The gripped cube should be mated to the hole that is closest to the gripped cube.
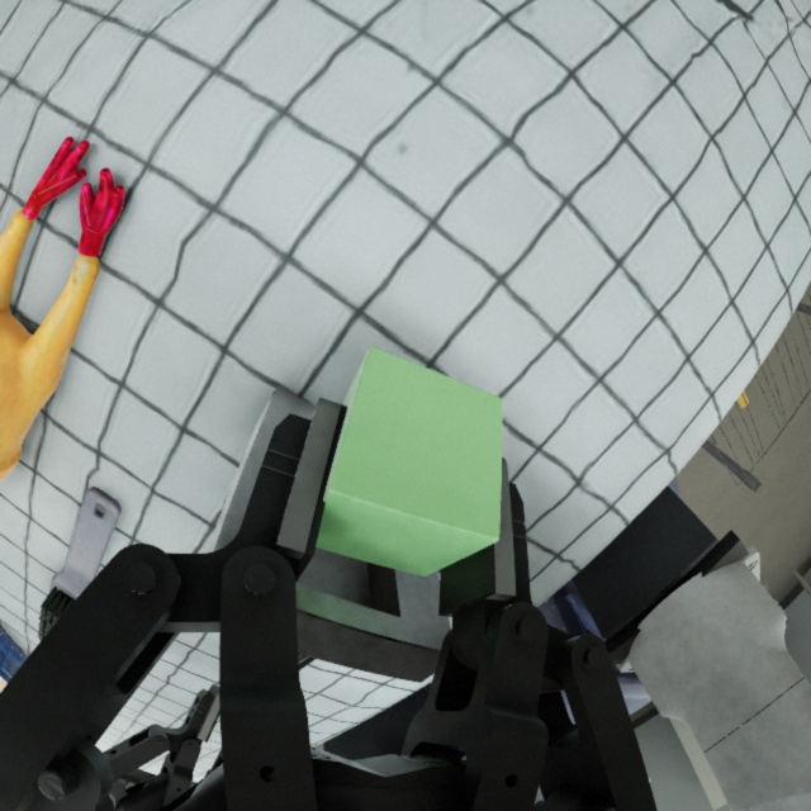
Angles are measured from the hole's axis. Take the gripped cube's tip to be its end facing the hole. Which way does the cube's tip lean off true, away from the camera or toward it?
Away
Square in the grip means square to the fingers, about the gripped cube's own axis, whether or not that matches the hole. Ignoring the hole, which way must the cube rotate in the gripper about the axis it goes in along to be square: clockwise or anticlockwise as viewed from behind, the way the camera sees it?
anticlockwise
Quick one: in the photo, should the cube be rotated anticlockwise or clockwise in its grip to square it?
It should be rotated anticlockwise in its grip.
